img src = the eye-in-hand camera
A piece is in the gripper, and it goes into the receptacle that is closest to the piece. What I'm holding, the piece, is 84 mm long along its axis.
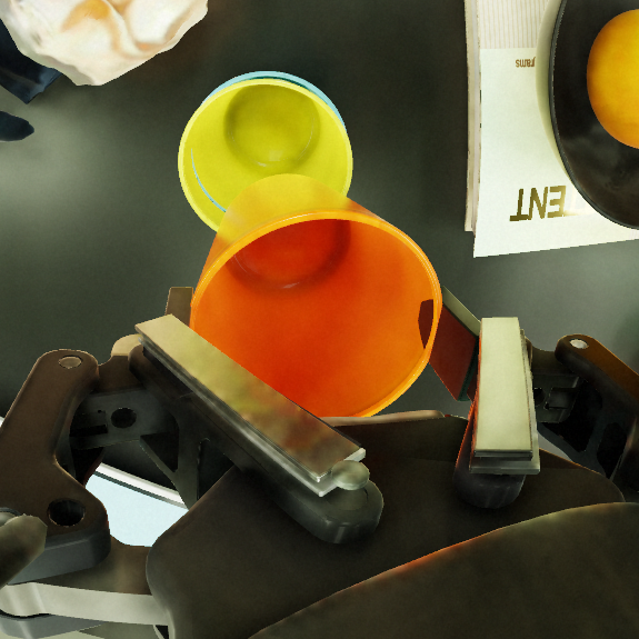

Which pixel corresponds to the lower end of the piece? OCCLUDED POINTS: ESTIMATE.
[284, 234]
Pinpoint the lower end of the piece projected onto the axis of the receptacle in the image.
[263, 175]
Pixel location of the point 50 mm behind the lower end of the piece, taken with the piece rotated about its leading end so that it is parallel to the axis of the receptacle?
[281, 293]
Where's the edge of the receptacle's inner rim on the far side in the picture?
[257, 243]
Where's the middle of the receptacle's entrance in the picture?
[264, 167]
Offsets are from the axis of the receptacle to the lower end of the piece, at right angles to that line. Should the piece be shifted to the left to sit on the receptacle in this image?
Yes
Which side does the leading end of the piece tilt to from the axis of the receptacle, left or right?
Left
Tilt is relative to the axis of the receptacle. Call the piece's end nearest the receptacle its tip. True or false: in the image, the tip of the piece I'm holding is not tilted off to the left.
False
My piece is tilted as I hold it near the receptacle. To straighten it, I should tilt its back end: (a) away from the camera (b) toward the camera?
a
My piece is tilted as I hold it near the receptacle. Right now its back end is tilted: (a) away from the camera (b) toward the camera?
b
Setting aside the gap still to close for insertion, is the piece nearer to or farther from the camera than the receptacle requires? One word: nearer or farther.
farther
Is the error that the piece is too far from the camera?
Yes
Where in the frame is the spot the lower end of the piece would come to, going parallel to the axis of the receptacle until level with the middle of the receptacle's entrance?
[284, 224]
